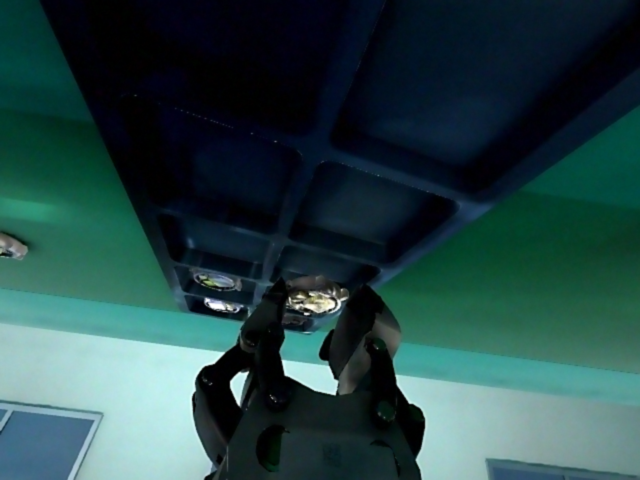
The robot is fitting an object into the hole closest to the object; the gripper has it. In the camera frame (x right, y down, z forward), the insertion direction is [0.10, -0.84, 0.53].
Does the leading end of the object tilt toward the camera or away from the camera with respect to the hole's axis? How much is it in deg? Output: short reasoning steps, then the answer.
If it were straight, the object would be seen about 68° from end-on
It's seen about 61° from end-on
Its back end leans 68 - 61 = 7° toward the camera, so its leading end points away from the camera
Final answer: away, 7°
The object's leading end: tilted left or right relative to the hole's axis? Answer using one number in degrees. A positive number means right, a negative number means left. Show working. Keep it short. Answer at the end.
Leading end at x=314, y=289
10 mm back along its center line: x=313, y=303
If it were straight, that would be at x=312, y=303
The difference has a component of 0.1 px right
At about 1.55 px/mm, that's 0.1 / 1.55 = 0.1 mm
Its back end leans asin(0.1 / 10) = 1° that way, so its leading end points left
Final answer: -1
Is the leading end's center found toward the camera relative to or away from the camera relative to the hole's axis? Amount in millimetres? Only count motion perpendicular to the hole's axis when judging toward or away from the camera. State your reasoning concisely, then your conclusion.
Leading end at x=314, y=289, hole at x=320, y=276
Gap along the axis ≈ 9.7 mm
Pushed straight in, it lands at x=316, y=276
Its miss has a component of 0.3 px away from the camera
Scale that way ≈ 0.61 px/mm
Offset = 0.3 / 0.61 = 0.5 mm
Final answer: away, 0.5 mm
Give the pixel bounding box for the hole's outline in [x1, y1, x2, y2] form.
[268, 243, 384, 299]
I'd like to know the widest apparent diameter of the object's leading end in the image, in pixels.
54 px
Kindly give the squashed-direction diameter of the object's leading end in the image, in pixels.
26 px
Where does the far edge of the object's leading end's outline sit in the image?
x=313, y=301
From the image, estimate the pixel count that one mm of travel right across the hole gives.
1.5
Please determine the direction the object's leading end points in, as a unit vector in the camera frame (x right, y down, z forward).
[0.09, -0.77, 0.63]
